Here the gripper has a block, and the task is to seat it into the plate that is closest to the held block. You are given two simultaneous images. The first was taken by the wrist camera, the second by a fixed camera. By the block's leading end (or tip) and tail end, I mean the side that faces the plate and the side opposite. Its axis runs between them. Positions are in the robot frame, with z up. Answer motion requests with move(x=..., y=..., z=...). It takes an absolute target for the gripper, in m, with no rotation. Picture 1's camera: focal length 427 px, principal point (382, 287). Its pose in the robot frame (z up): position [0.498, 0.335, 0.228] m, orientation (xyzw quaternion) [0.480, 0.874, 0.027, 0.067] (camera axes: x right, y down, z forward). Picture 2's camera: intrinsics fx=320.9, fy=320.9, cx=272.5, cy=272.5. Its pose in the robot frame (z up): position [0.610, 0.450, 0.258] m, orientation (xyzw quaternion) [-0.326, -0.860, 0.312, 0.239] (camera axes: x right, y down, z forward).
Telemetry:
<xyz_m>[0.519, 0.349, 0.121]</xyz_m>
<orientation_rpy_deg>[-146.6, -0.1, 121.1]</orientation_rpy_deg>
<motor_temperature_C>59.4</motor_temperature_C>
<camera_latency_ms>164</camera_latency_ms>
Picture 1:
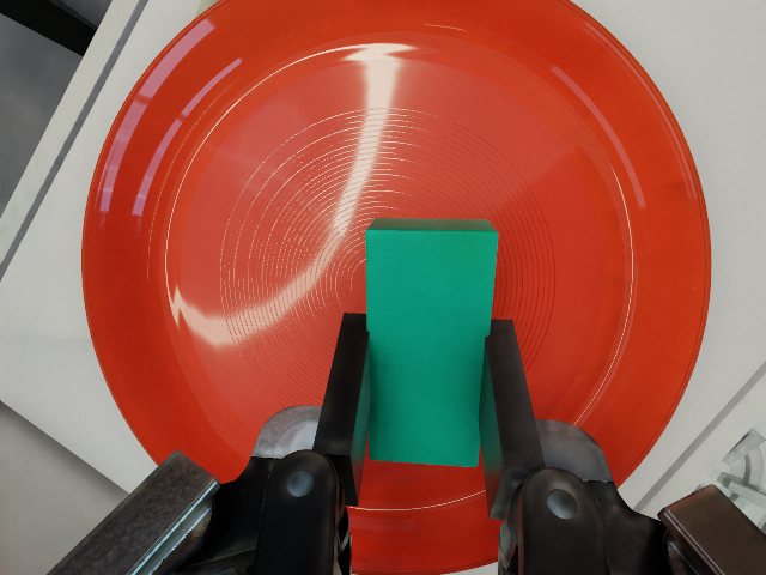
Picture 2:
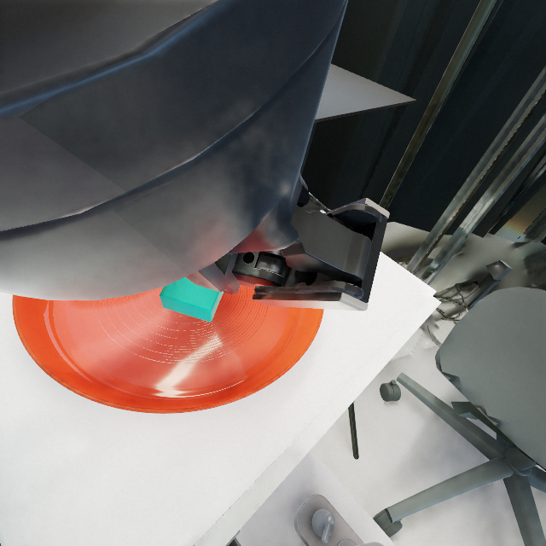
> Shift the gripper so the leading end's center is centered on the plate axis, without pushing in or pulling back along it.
move(x=0.520, y=0.331, z=0.121)
